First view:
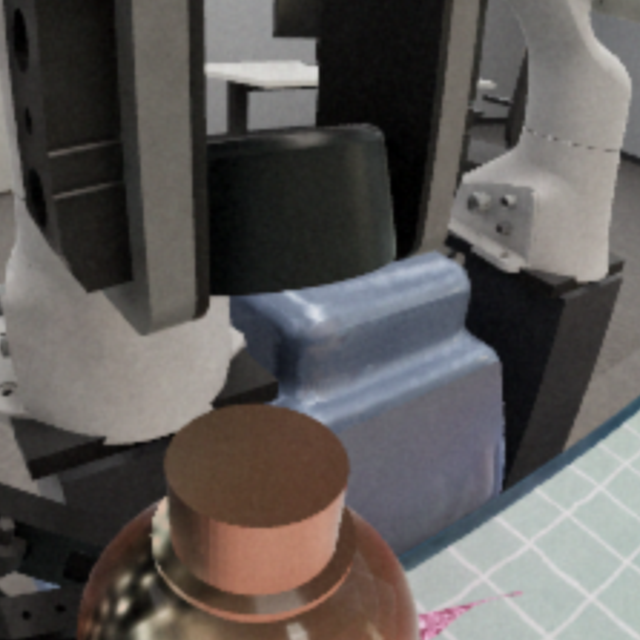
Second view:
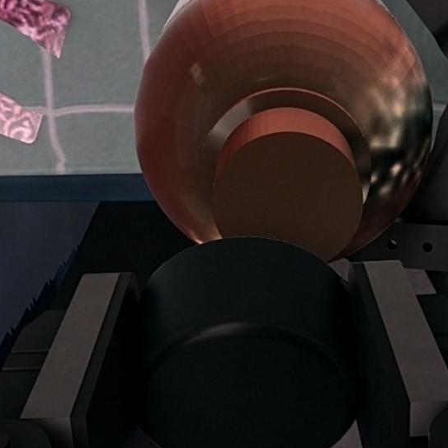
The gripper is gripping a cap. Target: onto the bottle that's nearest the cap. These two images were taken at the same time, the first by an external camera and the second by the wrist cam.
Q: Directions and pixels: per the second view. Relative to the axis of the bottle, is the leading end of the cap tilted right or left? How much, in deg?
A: left, 1°
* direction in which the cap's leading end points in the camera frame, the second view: [-0.01, -0.62, 0.78]
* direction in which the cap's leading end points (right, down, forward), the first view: [0.13, 0.94, 0.32]
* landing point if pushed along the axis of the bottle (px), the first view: [268, 414]
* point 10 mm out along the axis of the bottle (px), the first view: [259, 399]
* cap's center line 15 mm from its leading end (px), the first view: [261, 147]
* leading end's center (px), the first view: [275, 264]
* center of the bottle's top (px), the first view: [257, 459]
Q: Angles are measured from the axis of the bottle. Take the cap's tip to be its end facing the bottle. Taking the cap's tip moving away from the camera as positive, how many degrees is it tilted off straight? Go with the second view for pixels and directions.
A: -15°
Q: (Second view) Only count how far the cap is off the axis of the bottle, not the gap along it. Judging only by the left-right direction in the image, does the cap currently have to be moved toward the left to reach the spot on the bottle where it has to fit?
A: No
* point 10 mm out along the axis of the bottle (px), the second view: [289, 229]
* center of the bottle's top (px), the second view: [287, 204]
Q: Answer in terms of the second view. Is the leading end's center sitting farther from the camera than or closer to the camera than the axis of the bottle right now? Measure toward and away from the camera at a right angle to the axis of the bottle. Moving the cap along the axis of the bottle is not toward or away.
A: farther
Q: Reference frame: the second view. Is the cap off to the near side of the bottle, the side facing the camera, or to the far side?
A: far
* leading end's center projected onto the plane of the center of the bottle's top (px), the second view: [248, 246]
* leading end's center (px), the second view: [245, 317]
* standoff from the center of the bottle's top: 24.1 mm
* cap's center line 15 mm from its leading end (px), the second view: [245, 400]
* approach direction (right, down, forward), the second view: [0.02, -0.40, 0.92]
